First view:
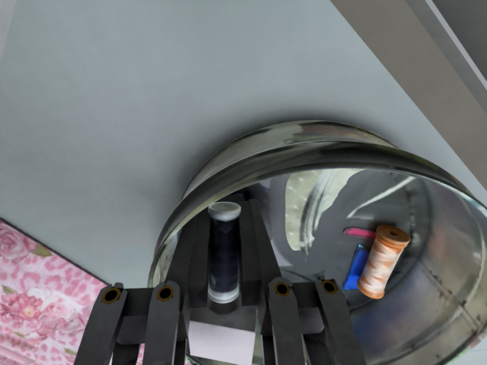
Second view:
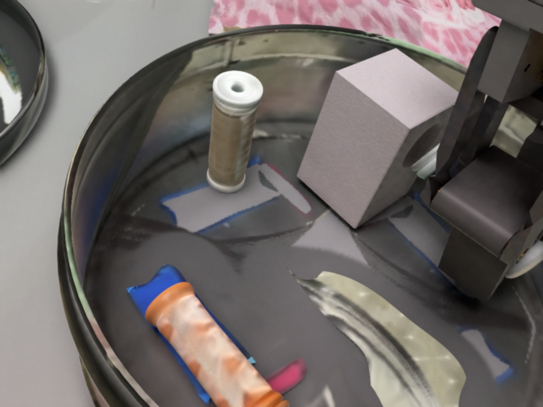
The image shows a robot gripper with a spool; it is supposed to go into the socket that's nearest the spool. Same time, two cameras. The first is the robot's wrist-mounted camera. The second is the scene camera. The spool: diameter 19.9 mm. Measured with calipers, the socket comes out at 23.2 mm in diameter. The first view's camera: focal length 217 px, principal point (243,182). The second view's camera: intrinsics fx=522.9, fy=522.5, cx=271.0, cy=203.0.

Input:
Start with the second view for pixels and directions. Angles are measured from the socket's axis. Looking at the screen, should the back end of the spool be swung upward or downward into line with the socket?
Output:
upward
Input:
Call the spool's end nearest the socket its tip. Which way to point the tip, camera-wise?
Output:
Away from the camera.
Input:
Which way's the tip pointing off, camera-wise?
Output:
Toward the camera.
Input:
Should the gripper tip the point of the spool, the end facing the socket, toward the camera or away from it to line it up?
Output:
Away from it
